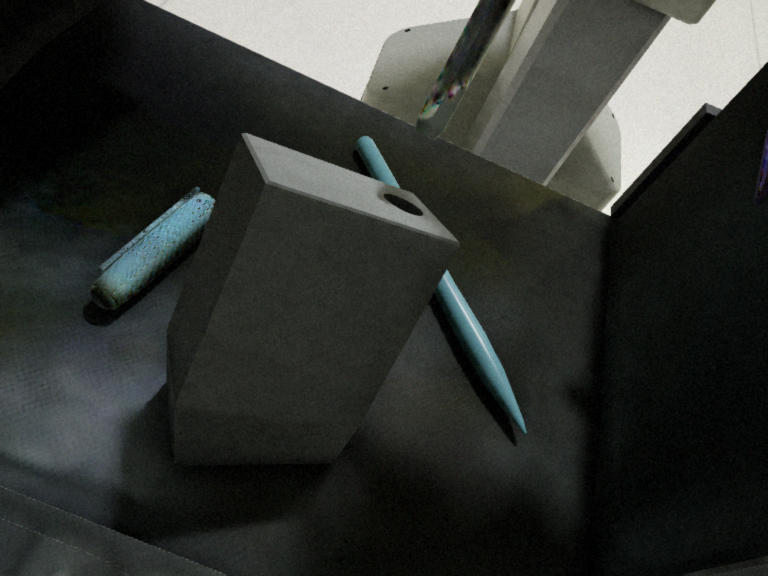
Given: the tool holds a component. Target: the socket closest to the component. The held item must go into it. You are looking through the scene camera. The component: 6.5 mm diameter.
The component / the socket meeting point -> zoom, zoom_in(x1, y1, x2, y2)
zoom_in(240, 0, 550, 310)
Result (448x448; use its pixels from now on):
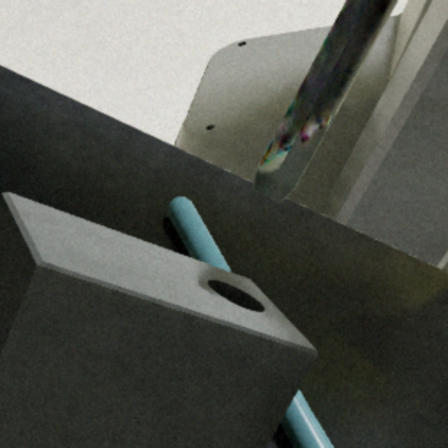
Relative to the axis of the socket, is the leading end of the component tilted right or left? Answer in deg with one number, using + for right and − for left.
-1.9
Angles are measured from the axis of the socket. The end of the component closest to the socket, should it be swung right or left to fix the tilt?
It should be swung right.
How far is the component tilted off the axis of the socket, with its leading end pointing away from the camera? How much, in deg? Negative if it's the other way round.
-7.8
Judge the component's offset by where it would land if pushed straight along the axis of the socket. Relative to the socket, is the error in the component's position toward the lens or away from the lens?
Toward the lens
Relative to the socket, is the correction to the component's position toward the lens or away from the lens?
Away from the lens
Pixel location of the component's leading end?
(266,196)
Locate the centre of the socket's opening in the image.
(236,295)
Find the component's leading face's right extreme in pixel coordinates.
(282,205)
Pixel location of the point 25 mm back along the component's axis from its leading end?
(351,38)
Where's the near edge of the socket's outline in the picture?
(233,303)
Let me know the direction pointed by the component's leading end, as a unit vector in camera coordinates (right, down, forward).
[-0.47, 0.85, 0.23]
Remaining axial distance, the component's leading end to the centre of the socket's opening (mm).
17 mm
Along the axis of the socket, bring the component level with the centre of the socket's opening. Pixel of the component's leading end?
(217,293)
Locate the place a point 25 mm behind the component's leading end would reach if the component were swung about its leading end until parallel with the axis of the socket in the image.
(347,33)
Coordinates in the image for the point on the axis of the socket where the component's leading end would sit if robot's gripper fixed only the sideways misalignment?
(284,201)
